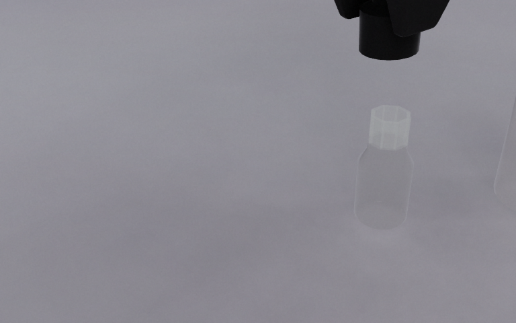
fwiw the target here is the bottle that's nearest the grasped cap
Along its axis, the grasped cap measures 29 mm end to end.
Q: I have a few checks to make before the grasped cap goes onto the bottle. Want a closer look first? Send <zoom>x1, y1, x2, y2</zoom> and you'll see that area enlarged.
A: <zoom>300, 10, 500, 210</zoom>
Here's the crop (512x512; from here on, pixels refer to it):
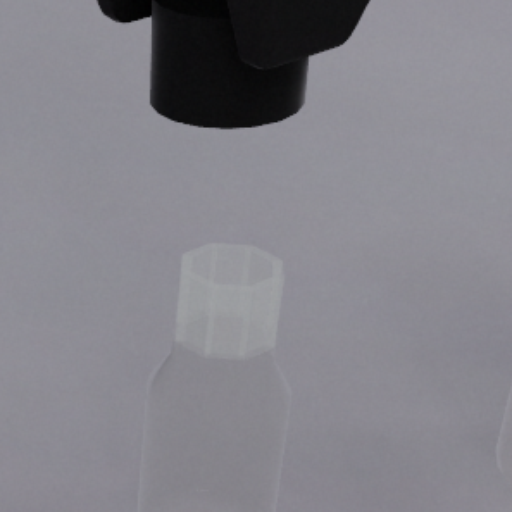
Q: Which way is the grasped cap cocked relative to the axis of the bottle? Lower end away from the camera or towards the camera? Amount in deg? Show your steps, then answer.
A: If it were straight, the grasped cap would be seen about 70° from end-on
It's seen about 67° from end-on
Its top leans 70 - 67 = 3° towards the camera, so its lower end points away from the camera
So: away, 3 degrees
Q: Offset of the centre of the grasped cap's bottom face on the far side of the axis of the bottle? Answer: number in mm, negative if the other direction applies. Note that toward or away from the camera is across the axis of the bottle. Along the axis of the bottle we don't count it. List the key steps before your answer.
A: Lower end at [226, 99], bottle at [232, 265]
Gap along the axis ≈ 24.4 mm
Pushed straight on, it lands at [208, 278]
Its miss has a component of 14.1 px towards the camera
Scale that way ≈ 3.45 px/mm
Offset = 14.1 / 3.45 = 4.1 mm
So: -4.1
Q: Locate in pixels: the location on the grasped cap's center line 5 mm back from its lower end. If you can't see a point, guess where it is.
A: [228, 59]
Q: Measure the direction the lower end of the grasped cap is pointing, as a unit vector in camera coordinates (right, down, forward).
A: [0.08, 0.82, 0.56]
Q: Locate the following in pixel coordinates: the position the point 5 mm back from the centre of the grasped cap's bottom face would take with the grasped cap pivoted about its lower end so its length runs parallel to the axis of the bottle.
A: [230, 59]
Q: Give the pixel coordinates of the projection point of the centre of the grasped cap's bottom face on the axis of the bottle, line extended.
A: [252, 89]
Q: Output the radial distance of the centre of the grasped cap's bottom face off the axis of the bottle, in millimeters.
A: 5.0 mm
